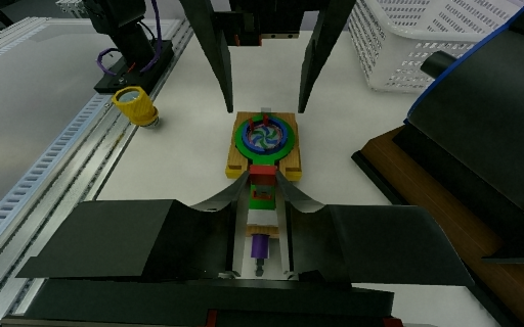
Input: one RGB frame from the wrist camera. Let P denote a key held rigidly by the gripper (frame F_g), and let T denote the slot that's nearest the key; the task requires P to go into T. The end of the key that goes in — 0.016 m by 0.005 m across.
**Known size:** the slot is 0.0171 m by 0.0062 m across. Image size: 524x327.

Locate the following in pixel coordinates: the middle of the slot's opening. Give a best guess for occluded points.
(262, 194)

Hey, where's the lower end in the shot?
(263, 194)

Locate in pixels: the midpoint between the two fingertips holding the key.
(262, 169)

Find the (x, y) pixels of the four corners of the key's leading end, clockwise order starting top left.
(257, 192), (270, 193), (270, 196), (257, 195)

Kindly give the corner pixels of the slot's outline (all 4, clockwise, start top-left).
(254, 191), (269, 192), (269, 197), (254, 197)

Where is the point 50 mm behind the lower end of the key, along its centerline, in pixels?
(262, 170)

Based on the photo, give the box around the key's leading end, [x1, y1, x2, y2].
[257, 192, 270, 196]

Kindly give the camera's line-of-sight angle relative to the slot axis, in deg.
20°

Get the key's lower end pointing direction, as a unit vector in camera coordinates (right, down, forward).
[0.03, 0.56, 0.83]

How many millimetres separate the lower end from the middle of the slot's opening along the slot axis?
Hard to tell from this far: about 0 to 9 mm. A closer look would help.

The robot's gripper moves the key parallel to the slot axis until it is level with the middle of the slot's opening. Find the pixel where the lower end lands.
(263, 196)

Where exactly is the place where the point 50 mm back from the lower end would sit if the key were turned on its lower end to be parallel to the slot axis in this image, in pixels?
(264, 173)

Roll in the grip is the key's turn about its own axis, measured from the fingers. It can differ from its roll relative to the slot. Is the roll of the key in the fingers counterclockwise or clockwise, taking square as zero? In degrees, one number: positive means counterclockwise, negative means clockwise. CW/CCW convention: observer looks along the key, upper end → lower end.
-1

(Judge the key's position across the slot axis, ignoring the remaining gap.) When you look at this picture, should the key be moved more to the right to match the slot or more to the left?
left

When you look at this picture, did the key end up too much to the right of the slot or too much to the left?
right

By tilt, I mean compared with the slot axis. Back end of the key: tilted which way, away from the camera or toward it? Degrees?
Away from the camera, 3°

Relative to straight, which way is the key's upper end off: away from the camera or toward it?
Its upper end is off away from the camera.
